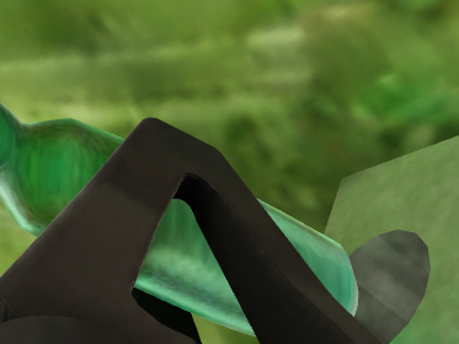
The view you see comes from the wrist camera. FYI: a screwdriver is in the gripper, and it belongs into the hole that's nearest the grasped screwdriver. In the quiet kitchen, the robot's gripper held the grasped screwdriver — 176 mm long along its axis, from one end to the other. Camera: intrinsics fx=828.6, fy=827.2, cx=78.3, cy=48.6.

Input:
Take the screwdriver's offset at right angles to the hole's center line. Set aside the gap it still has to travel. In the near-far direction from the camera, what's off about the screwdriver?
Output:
It's too near the camera.
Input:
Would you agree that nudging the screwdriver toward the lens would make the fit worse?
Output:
Yes
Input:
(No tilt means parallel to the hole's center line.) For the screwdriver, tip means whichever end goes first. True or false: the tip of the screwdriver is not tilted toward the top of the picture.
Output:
False
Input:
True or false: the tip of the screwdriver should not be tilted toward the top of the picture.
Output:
True
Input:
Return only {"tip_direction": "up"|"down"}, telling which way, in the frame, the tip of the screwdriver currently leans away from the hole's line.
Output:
{"tip_direction": "up"}
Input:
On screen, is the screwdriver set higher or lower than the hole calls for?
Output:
lower
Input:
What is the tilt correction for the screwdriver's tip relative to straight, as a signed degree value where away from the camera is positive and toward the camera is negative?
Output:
-2°
